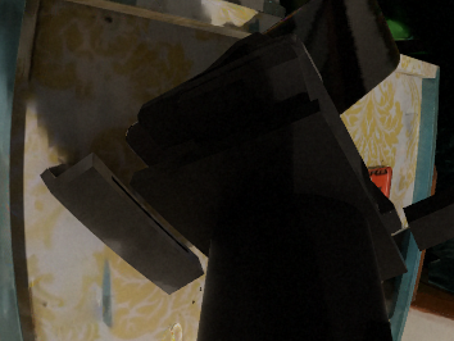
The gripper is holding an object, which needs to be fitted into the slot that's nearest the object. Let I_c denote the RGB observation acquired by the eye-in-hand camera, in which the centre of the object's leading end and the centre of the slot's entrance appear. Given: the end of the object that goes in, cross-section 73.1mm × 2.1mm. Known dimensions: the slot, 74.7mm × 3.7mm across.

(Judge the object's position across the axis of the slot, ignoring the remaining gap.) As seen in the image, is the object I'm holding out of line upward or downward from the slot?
upward

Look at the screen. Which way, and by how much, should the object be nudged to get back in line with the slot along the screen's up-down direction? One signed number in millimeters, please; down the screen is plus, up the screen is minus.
+17.3 mm

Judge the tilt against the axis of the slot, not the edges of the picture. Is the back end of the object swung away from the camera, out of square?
No

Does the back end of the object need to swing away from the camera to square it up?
Yes

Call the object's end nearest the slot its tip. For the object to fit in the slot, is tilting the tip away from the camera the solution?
No
